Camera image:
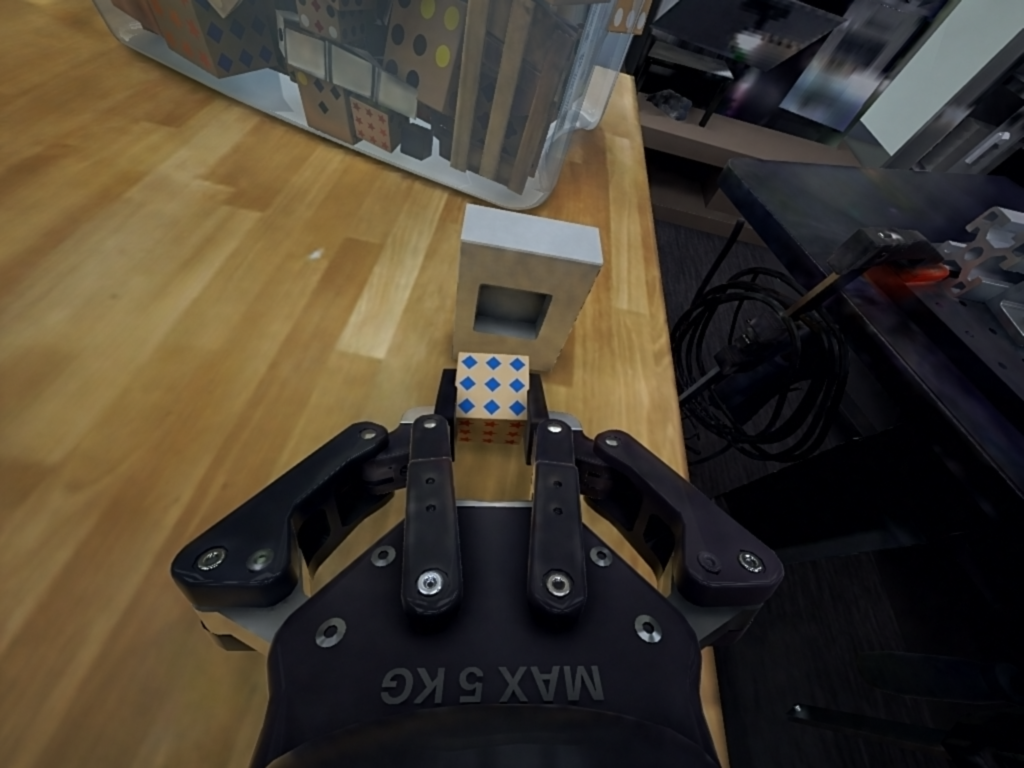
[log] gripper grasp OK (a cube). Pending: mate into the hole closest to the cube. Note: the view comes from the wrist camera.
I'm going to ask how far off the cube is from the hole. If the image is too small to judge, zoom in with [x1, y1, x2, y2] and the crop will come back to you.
[390, 240, 650, 500]
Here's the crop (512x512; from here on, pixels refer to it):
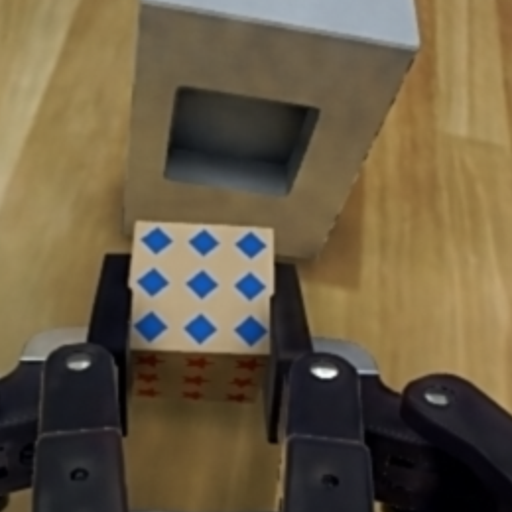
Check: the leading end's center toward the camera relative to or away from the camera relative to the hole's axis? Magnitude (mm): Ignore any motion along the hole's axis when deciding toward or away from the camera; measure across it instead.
6.1 mm away
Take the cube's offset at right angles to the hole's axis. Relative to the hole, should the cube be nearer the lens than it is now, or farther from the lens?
Nearer
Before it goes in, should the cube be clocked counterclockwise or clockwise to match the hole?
clockwise
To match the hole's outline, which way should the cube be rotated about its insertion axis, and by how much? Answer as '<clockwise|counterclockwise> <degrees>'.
clockwise 5
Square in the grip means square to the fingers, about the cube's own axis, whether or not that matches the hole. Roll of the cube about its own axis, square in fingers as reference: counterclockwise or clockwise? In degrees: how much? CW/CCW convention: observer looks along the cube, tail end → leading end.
1 degree clockwise
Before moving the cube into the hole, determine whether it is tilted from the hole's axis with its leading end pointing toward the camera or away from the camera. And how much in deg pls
5 degrees toward
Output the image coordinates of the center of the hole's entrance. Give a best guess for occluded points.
(237,146)
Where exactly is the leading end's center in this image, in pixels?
(202,255)
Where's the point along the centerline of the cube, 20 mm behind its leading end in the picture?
(197,333)
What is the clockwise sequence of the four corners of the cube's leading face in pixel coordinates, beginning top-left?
(135,215), (274,226), (259,288), (140,280)
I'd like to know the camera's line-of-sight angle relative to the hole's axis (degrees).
47
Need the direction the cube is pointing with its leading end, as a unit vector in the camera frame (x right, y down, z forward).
[0.04, -0.89, 0.46]
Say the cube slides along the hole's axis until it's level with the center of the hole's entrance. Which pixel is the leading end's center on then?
(209,161)
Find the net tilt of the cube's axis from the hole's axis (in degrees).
5
